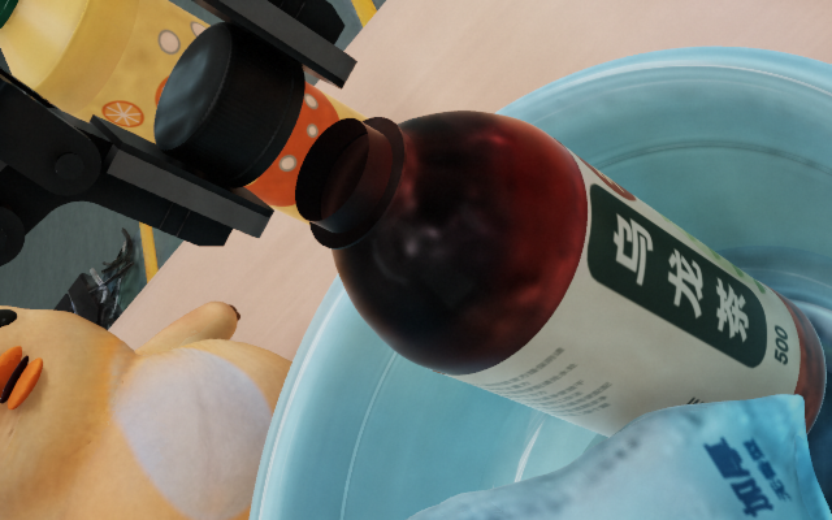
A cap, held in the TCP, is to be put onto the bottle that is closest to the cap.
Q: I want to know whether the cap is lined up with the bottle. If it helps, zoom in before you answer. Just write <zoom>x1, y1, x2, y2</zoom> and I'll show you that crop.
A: <zoom>130, 0, 460, 330</zoom>
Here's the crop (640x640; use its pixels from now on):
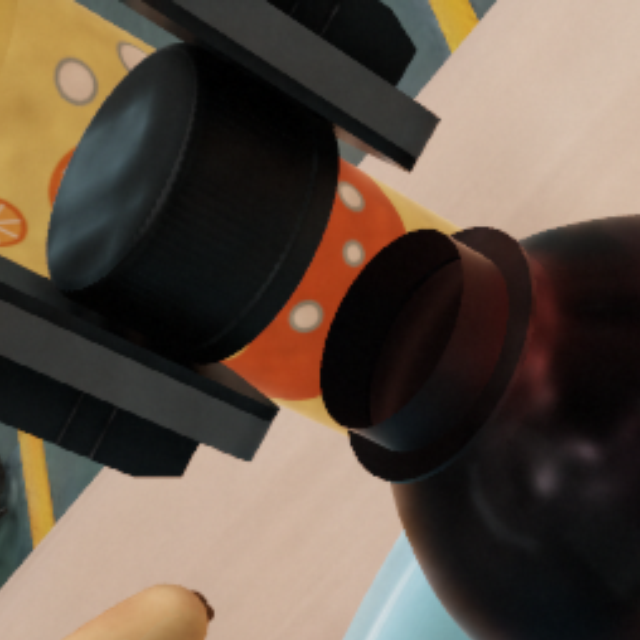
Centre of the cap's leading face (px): (253, 237)
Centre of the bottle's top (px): (433, 351)
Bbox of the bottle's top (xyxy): [345, 225, 530, 481]
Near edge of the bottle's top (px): (505, 389)
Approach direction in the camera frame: [0.71, 0.34, 0.62]
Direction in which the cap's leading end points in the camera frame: [0.72, 0.36, 0.60]
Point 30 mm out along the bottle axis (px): (222, 241)

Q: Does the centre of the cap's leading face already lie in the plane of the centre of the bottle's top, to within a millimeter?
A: No
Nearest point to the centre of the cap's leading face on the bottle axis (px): (269, 266)
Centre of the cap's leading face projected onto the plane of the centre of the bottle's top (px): (415, 323)
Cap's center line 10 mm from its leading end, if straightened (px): (178, 198)

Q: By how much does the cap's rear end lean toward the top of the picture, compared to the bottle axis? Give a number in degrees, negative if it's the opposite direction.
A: 0.5

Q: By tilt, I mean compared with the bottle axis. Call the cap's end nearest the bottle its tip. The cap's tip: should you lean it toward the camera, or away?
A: away

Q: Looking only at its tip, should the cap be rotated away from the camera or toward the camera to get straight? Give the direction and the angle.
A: Away from the camera, 1.6°

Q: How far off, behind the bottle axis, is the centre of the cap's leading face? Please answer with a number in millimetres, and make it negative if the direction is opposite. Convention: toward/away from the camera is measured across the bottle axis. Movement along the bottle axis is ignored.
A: 6.4

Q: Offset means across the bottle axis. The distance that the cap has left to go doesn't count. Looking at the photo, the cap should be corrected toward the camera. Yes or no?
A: Yes
